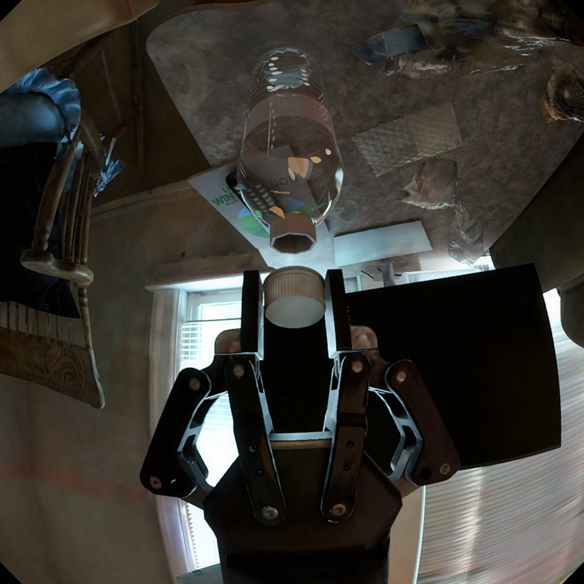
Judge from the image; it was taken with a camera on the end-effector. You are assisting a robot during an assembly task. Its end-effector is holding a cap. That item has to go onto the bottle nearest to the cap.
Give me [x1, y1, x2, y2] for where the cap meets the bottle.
[230, 220, 380, 370]
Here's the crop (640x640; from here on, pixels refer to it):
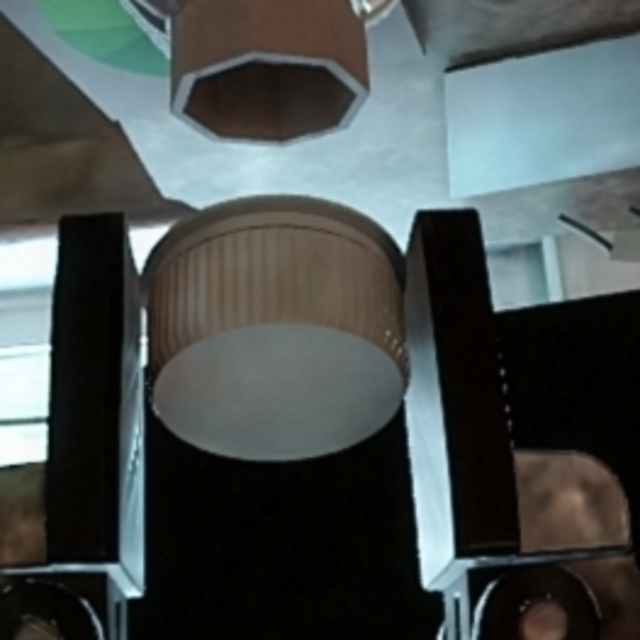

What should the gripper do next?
Tilt the cap's rear end 19° farther from the camera, pivoting on its leading end. Shift the cap 1 mm closer to the camera. Then guide it straight on.

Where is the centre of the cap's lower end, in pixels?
(273,283)

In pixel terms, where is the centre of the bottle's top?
(269,103)

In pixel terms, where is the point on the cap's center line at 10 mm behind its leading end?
(276,355)

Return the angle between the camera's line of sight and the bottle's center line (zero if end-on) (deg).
61

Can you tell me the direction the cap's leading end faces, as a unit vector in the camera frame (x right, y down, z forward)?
[-0.03, -0.79, 0.61]

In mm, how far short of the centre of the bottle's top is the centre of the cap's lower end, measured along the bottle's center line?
23 mm

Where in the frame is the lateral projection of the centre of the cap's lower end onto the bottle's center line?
(275,281)

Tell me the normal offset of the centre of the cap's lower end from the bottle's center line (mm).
1
